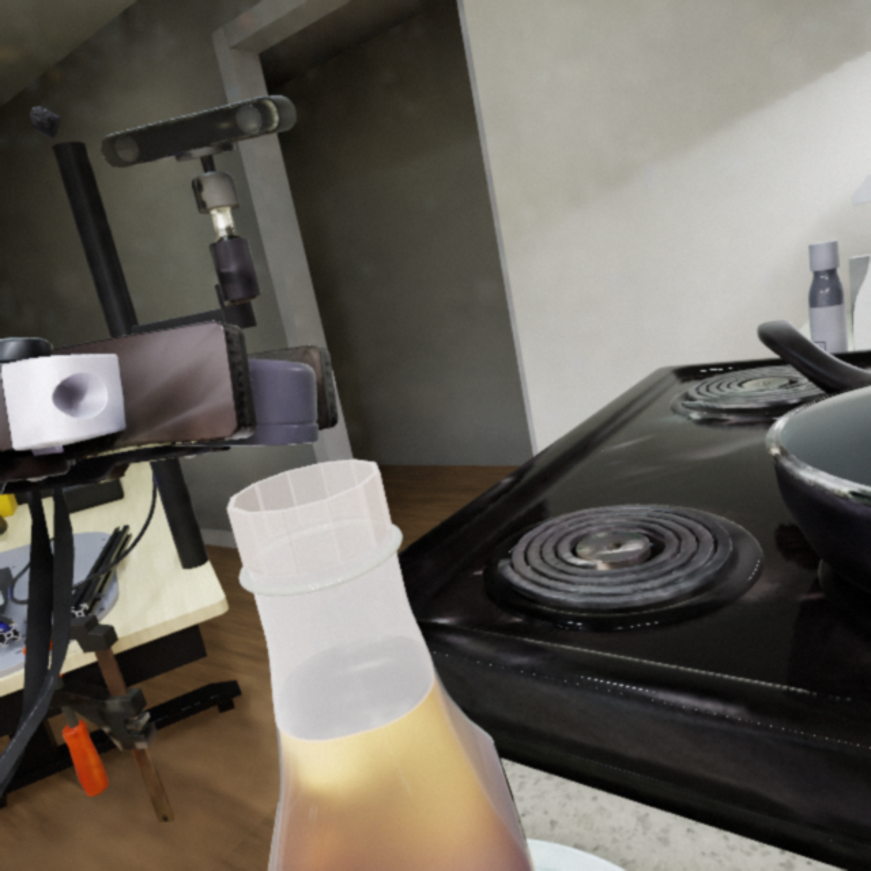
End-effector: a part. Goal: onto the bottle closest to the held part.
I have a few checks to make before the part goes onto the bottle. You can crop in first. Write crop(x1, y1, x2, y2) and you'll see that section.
crop(70, 230, 510, 670)
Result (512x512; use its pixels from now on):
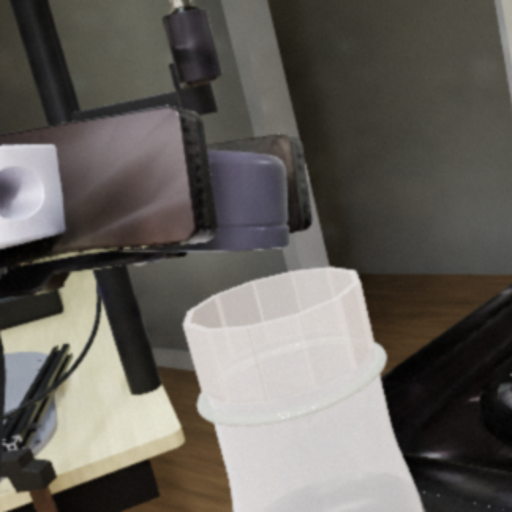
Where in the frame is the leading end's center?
(183, 245)
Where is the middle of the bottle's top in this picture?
(273, 296)
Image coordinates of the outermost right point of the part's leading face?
(289, 245)
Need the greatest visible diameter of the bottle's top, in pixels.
181 px
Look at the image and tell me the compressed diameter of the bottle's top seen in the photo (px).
45 px
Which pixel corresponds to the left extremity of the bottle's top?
(182, 321)
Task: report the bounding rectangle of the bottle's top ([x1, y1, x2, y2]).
[183, 267, 359, 331]
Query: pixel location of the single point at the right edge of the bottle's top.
(358, 273)
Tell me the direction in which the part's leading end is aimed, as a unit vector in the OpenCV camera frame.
[-0.02, 1.00, 0.05]
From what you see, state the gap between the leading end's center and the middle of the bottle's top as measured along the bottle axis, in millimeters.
13.6 mm
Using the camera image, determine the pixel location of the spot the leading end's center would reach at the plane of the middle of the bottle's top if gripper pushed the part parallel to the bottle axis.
(201, 310)
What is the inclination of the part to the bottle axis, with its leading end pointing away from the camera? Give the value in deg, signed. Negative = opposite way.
-6
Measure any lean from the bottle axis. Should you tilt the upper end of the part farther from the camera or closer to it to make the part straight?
closer
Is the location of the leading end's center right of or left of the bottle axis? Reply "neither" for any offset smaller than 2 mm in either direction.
left
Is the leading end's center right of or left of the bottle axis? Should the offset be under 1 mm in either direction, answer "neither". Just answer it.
left
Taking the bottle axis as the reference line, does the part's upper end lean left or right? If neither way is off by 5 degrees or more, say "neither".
right
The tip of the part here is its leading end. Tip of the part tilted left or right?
Left
